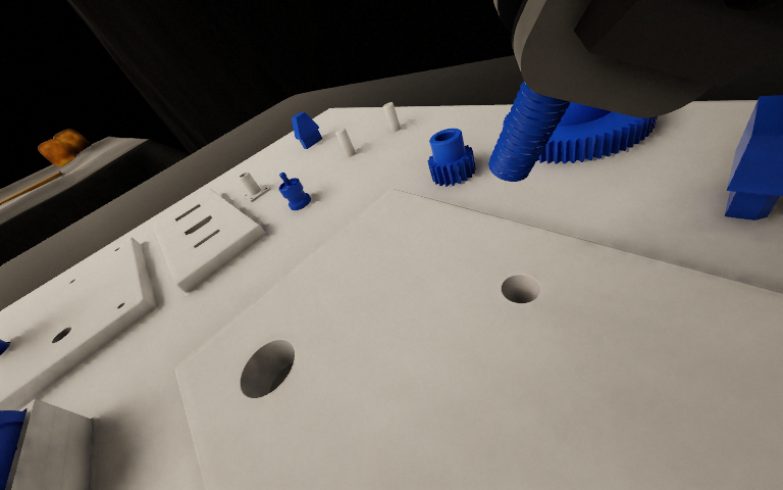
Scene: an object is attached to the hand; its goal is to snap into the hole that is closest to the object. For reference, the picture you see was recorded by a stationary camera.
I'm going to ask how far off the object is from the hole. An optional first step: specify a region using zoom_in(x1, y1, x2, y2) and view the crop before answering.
zoom_in(360, 50, 720, 410)
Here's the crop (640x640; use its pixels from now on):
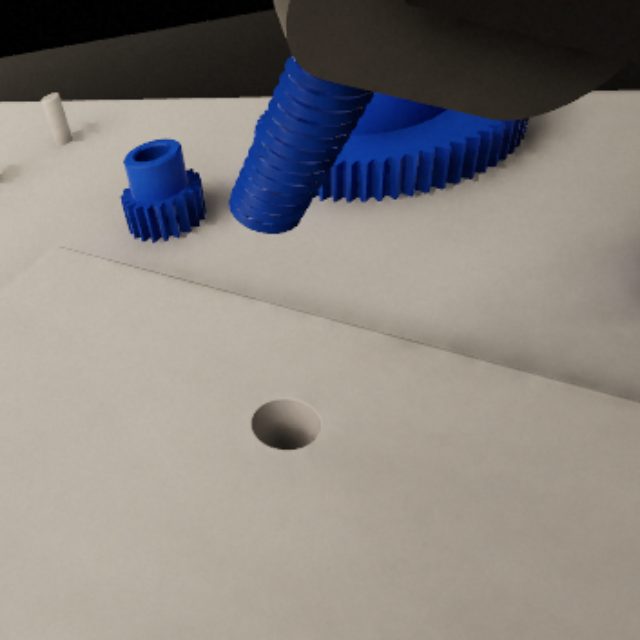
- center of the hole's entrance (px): (285, 422)
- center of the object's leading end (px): (263, 209)
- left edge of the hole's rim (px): (252, 423)
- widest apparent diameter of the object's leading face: 75 px
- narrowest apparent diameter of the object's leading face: 45 px
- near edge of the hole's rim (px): (287, 449)
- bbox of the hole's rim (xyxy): [252, 399, 320, 448]
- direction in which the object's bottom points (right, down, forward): [-0.07, 0.57, 0.82]
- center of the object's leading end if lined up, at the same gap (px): (268, 230)
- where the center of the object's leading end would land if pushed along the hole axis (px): (281, 399)
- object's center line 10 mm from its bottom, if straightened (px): (255, 121)

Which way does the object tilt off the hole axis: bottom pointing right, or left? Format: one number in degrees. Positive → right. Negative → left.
-25

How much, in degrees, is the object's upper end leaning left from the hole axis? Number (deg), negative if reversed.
-25

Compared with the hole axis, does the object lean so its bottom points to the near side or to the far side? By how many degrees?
9° to the far side

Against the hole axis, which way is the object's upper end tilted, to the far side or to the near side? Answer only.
near side

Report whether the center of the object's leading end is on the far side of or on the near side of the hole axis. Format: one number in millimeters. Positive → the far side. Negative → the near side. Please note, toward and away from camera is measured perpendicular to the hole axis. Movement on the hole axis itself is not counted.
4
